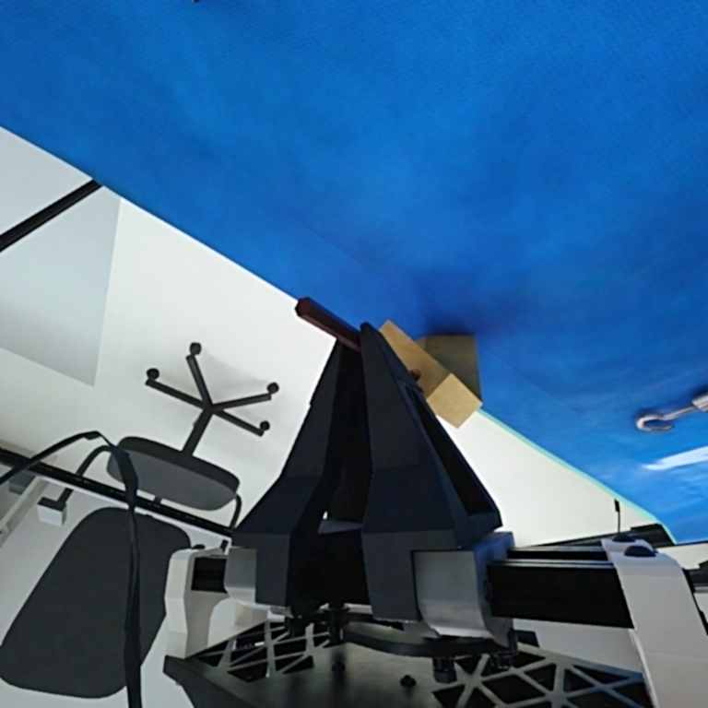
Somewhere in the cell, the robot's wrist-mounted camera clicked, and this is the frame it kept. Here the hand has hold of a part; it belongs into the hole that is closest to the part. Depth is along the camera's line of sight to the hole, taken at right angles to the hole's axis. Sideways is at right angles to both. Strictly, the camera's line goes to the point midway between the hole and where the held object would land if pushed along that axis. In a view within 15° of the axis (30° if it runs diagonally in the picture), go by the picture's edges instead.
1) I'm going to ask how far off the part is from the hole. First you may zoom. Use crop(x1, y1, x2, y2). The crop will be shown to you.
crop(360, 340, 460, 440)
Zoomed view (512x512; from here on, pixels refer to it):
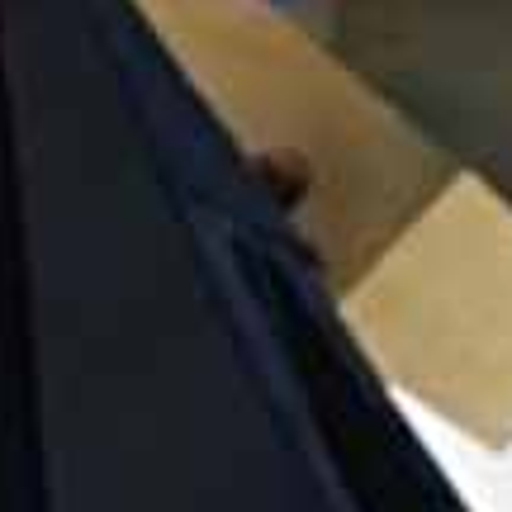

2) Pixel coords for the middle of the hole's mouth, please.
(275, 182)

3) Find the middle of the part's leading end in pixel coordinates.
(260, 173)

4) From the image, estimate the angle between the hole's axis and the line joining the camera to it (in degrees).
32°

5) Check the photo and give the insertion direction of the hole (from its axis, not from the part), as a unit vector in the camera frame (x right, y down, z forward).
[0.55, 0.38, 0.75]

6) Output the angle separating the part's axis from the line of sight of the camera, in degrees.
25°

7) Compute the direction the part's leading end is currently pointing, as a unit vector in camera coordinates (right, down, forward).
[0.50, 0.27, 0.82]

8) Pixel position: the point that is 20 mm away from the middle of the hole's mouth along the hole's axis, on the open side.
(185, 111)

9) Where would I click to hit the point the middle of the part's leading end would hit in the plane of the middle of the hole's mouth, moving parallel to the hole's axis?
(272, 182)
